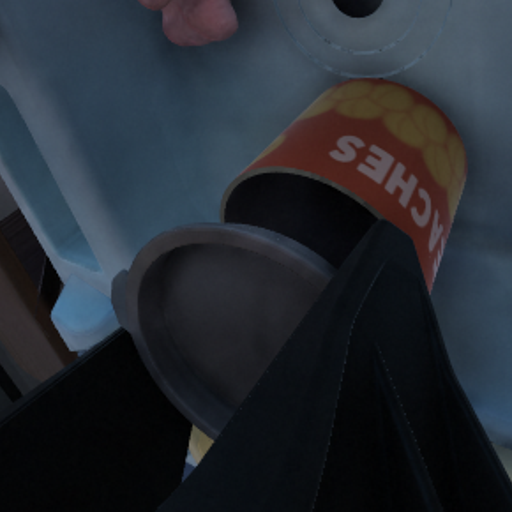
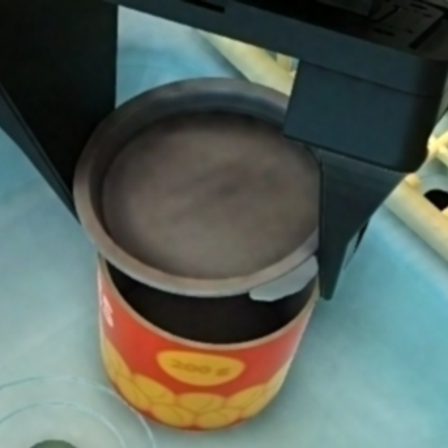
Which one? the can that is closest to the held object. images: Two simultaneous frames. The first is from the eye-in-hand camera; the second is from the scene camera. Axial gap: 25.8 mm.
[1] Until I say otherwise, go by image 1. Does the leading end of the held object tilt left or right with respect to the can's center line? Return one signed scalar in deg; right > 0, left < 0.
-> -1

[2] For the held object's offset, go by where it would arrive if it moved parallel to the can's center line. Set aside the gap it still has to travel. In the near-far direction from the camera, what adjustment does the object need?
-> Move it farther from the camera.

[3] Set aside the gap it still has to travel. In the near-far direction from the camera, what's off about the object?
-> It's too near the camera.

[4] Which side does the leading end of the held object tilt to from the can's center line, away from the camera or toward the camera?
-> away

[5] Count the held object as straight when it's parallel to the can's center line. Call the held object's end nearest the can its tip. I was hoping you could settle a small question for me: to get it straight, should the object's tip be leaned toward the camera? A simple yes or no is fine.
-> Yes
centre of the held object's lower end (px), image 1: [263, 332]
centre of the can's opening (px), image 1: [312, 260]
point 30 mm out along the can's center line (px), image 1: [254, 355]
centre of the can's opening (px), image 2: [215, 252]
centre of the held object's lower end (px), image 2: [215, 198]
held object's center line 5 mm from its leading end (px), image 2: [213, 186]
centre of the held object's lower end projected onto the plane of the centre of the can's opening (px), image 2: [205, 256]
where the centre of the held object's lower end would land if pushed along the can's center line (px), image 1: [313, 253]

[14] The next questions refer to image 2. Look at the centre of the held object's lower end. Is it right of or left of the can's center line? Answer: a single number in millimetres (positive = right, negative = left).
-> -3

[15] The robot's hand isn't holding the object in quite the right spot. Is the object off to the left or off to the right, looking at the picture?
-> It's off to the left.
